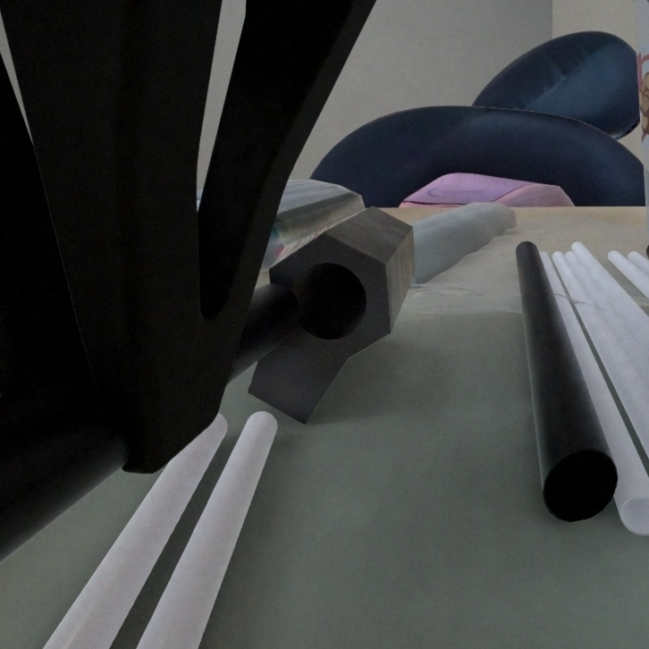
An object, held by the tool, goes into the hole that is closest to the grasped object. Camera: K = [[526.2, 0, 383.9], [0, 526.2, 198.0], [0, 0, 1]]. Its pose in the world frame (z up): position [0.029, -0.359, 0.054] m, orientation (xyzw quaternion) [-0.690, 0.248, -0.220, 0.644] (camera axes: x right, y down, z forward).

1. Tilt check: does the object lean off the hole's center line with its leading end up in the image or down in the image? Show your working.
Leading end at (272, 312)
50 mm back along its center line: (103, 412)
If it were straight, that would be at (102, 450)
The difference has a component of 37.6 px up in the image
At about 9.26 px/mm, that's 37.6 / 9.26 = 4.1 mm
Its back end leans asin(4.1 / 50) = 5° that way, so its leading end points down in the image
Answer: down
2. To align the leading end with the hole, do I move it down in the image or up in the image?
up
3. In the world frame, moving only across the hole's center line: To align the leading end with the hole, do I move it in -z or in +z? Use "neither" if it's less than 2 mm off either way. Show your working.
Move right ≈ 10.5 mm, along [0.68, -0.73, -0.02]
Move down in the image ≈ -1.7 mm, along [-0.01, 0.01, -1.00]
z: 10.5 × -0.02 + -1.7 × -1.0 = 1.5 mm
Answer: neither
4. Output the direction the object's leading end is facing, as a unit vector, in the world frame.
[0.73, 0.68, -0.08]
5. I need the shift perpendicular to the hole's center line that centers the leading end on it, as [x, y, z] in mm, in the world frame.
[7.2, -7.7, 1.6]
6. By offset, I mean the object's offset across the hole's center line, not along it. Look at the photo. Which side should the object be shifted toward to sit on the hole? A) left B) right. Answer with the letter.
B
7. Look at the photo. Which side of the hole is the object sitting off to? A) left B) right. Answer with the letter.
A
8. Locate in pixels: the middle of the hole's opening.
(328, 301)
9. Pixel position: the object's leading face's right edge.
(300, 313)
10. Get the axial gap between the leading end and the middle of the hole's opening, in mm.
3.0 mm
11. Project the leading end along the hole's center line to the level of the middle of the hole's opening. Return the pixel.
(278, 307)
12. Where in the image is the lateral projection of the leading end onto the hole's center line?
(324, 305)
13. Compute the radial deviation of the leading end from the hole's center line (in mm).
10.6 mm
